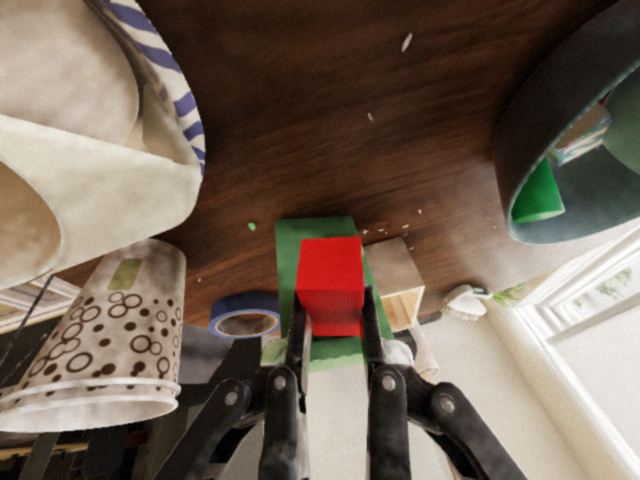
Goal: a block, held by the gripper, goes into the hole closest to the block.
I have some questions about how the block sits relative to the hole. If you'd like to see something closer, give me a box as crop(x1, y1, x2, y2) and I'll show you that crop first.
crop(250, 240, 430, 420)
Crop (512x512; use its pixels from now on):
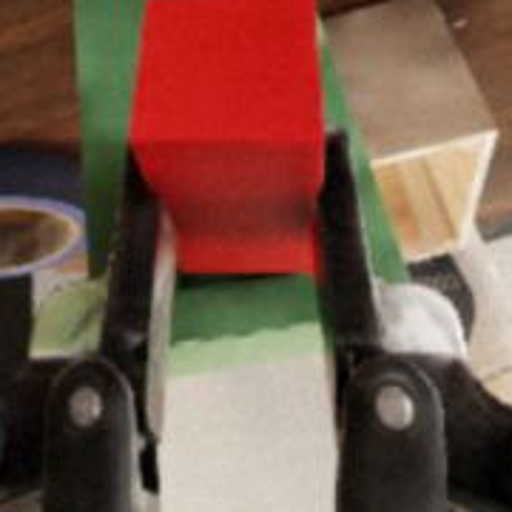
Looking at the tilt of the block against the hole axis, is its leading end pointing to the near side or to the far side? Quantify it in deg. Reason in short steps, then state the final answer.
Leading end at (248, 209)
50 mm back along its center line: (231, 90)
If it were straight, that would be at (287, 87)
The difference has a component of 17.2 px to the near side
At about 4.92 px/mm, that's 17.2 / 4.92 = 3.5 mm
Its tail end leans asin(3.5 / 50) = 4° that way, so its leading end points to the far side
Answer: Far side, 4 degrees
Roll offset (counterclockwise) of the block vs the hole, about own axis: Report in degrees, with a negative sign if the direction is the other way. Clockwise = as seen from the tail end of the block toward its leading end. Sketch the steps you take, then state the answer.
Across its leading end, its midline runs from (184, 209) to (313, 209)
Matched to the hole, that would run from (185, 222) to (311, 196)
So it's rolled about 12° clockwise
Answer: -12
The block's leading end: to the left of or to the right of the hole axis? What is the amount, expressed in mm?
Right, 2.0 mm
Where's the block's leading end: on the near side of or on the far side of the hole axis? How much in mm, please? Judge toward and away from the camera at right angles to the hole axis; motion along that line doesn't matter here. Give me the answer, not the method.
Near side, 3.9 mm
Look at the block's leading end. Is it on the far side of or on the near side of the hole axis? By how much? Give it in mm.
Near side, 3.9 mm
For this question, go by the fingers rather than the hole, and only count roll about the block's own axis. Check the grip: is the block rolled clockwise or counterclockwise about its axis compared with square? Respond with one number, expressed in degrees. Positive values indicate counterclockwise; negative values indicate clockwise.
-1
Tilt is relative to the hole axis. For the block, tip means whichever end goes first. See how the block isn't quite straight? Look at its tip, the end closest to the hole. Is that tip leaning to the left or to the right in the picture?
Right
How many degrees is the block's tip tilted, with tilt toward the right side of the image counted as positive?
10°
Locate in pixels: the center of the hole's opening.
(239, 207)
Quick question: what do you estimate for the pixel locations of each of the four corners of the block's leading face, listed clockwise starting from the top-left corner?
(187, 152), (309, 150), (317, 274), (180, 273)
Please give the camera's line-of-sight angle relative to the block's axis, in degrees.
23 degrees
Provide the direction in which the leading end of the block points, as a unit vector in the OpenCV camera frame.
[0.11, 0.64, 0.76]
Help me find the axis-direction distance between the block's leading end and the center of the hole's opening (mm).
9.4 mm
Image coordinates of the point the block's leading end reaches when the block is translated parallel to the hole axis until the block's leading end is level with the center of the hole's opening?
(242, 225)
